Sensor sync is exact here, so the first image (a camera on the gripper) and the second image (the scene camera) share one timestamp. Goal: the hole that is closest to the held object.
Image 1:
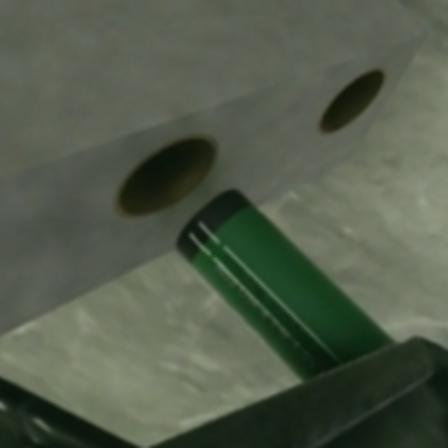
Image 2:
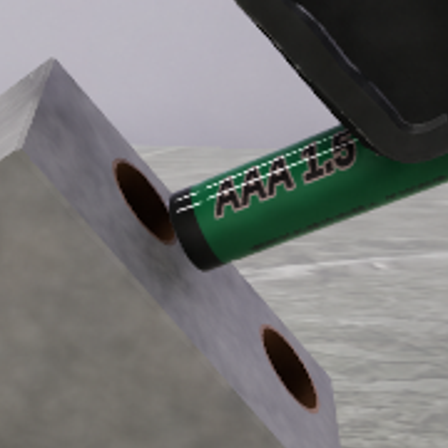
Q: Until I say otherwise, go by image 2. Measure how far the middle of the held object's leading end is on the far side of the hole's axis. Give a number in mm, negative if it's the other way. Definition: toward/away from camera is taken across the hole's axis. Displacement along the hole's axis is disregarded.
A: -4.2
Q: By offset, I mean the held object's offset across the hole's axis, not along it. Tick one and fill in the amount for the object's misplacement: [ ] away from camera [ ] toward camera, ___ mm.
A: Toward camera, 4.2 mm
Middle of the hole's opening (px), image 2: (145, 201)
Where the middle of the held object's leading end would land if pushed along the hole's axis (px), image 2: (162, 247)
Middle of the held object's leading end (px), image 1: (204, 216)
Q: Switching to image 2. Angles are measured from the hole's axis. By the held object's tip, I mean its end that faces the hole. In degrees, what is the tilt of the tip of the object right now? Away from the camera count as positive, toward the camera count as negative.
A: -1.8°
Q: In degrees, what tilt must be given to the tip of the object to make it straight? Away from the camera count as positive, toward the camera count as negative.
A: +1.8°
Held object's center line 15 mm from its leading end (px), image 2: (305, 186)
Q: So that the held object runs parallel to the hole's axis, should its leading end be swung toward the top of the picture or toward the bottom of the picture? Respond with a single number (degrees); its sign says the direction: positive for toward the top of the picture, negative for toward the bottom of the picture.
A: -9.8
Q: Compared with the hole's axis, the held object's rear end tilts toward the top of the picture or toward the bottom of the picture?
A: Down
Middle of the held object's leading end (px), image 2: (184, 234)
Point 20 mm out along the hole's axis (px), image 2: (284, 112)
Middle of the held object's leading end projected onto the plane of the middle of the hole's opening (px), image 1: (189, 196)
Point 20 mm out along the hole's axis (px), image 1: (282, 330)
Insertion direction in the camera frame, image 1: [-0.61, -0.71, 0.35]
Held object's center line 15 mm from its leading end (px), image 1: (296, 309)
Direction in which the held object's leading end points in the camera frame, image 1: [-0.72, -0.66, 0.22]
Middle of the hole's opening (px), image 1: (168, 177)
